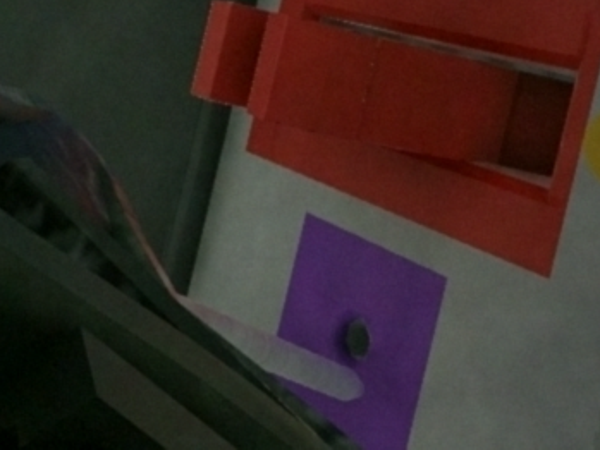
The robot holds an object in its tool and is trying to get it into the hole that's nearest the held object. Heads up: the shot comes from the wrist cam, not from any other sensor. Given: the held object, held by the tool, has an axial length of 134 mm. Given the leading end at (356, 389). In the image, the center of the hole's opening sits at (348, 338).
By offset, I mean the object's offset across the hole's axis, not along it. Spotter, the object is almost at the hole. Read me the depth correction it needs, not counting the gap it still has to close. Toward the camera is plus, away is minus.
-7.7 mm
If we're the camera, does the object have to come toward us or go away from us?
away from us
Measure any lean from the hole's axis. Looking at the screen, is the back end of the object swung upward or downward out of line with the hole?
upward
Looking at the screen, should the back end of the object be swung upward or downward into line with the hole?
downward
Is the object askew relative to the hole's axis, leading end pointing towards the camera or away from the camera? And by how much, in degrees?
away, 20°
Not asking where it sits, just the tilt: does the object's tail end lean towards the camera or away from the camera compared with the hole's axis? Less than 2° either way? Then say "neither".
towards
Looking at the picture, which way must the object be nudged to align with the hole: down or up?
Up
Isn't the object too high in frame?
No
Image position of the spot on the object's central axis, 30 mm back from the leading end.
(259, 348)
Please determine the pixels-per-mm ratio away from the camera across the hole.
4.3
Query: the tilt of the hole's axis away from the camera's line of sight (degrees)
47°
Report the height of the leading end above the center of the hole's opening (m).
0.0055 m
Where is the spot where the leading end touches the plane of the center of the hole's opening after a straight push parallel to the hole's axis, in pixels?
(383, 391)
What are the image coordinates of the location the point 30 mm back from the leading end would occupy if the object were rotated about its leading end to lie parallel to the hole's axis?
(203, 375)
